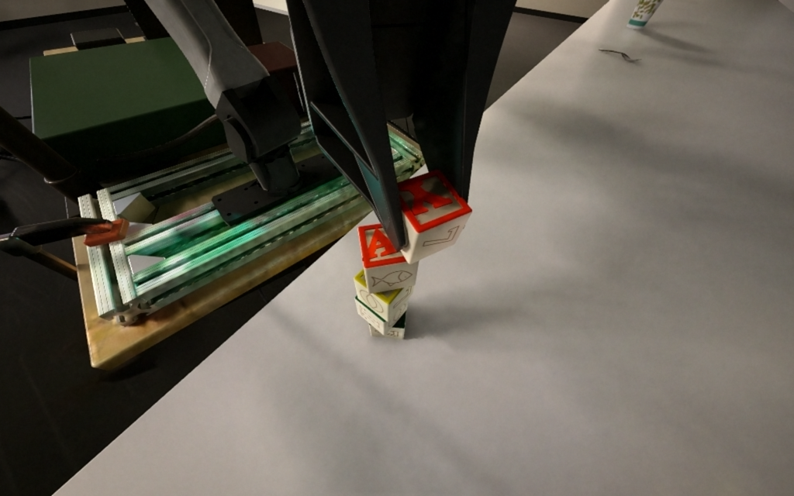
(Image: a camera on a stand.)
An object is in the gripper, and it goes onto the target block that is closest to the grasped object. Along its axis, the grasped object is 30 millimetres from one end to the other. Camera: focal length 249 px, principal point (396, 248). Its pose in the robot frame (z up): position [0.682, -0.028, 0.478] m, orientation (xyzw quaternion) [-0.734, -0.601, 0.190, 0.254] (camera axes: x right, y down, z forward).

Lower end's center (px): (419, 233)
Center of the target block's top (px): (387, 241)
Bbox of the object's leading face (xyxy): [383, 206, 455, 265]
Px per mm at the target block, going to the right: 1.8
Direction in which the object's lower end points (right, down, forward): [-0.08, 0.51, 0.86]
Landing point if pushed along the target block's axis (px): (418, 236)

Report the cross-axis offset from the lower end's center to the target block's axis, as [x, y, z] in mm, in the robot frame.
[0.5, -18.4, 0.0]

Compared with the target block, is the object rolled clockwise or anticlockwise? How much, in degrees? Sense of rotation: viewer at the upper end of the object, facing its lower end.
Anticlockwise, 16°

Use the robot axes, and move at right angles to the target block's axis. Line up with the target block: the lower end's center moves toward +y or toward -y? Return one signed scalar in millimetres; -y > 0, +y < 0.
18.4

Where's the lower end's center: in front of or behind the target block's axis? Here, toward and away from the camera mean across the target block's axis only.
Behind

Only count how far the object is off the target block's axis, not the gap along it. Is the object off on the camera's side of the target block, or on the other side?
the other side

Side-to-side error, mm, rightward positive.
17.6 mm

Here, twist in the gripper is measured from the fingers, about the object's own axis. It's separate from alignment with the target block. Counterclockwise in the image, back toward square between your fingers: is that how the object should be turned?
No

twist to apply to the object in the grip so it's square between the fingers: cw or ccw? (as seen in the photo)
cw

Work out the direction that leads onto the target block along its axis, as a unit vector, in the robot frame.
[0.00, 0.00, -1.00]

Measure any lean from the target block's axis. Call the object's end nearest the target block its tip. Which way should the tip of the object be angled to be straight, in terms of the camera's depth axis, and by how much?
Toward the camera, 6°

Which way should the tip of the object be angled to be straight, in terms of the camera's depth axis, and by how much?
Toward the camera, 6°

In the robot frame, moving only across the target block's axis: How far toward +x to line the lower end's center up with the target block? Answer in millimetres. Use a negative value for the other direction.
0.5
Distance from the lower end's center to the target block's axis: 18.4 mm
